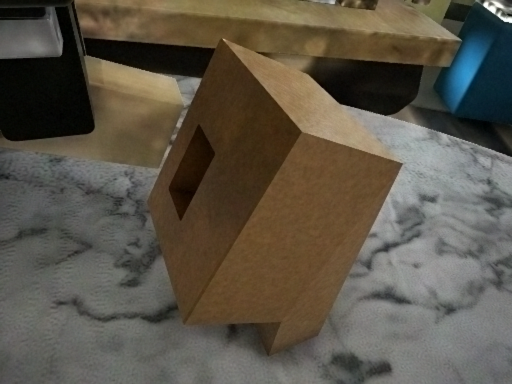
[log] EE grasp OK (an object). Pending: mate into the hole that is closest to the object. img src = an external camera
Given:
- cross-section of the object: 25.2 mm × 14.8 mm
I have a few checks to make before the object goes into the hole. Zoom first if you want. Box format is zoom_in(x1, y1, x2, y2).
zoom_in(70, 0, 370, 300)
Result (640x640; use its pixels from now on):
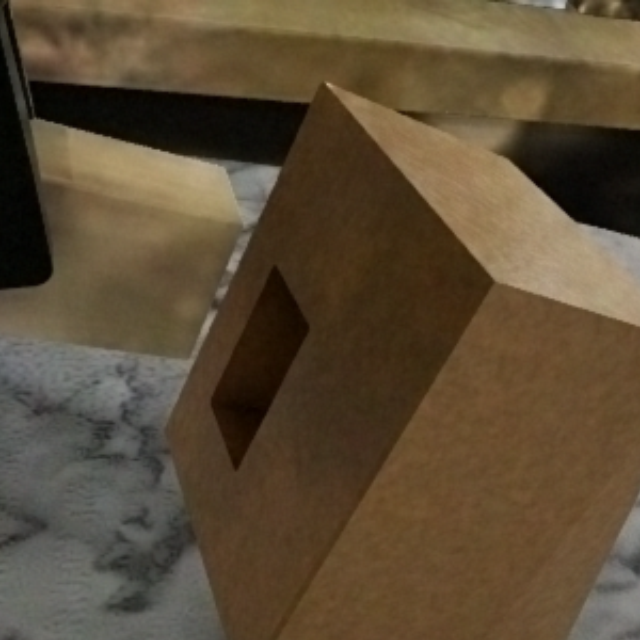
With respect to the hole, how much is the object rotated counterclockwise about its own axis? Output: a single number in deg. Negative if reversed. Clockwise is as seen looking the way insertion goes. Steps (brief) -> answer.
Across its leading end, its midline runs from (182, 330) to (235, 194)
Matched to the hole, that would run from (183, 336) to (233, 188)
So it's rolled about 7° clockwise
Final answer: -7
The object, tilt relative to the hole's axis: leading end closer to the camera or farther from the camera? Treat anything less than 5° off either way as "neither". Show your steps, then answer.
If it were straight, the object would be seen about 69° from end-on
It's seen about 72° from end-on
Its back end leans 72 - 69 = 3° farther from the camera, so its leading end points closer to the camera
Final answer: neither
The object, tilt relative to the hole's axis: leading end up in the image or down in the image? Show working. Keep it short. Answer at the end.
Leading end at (207, 266)
20 mm back along its center line: (65, 238)
If it were straight, that would be at (68, 229)
The difference has a component of 8.4 px down in the image
At about 7.48 px/mm, that's 8.4 / 7.48 = 1.1 mm
Its back end leans asin(1.1 / 20) = 3° that way, so its leading end points up in the image
Final answer: Up
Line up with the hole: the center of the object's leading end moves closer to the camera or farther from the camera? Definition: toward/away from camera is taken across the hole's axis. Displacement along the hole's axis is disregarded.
Farther
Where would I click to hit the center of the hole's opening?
(255, 368)
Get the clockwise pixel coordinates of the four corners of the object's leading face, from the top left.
(226, 166), (246, 224), (189, 362), (175, 301)
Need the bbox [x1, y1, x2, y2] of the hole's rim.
[209, 262, 310, 473]
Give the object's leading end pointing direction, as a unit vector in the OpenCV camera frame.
[0.85, 0.11, 0.52]
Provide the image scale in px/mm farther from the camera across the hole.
2.7
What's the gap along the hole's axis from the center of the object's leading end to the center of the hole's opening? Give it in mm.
15.0 mm
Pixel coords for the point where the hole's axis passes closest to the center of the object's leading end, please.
(168, 350)
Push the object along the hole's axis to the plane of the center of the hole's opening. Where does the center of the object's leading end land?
(296, 289)
